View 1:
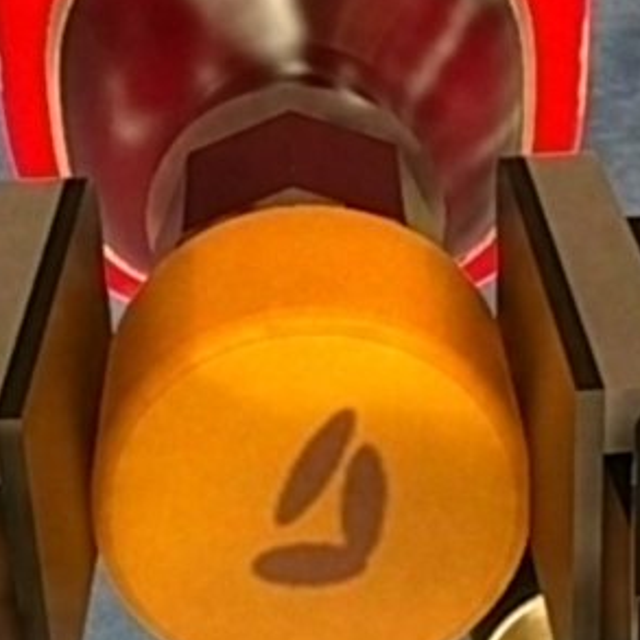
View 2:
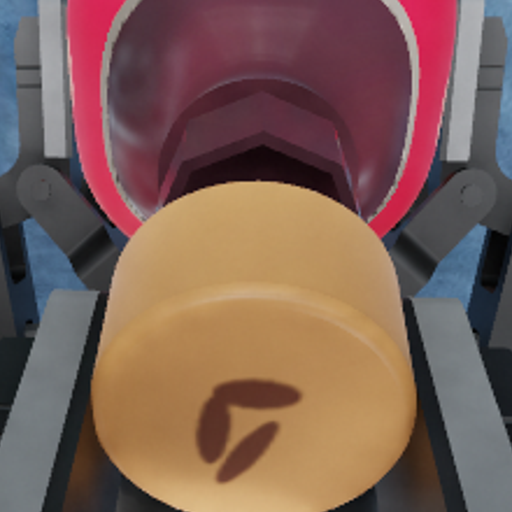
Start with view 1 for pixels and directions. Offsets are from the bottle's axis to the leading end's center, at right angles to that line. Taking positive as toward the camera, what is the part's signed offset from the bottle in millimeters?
+2 mm
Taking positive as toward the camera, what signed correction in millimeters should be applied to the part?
-2 mm
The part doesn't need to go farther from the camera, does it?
Yes, it does.
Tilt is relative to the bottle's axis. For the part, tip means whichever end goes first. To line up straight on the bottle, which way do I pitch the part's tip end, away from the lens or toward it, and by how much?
Toward the lens, 6°
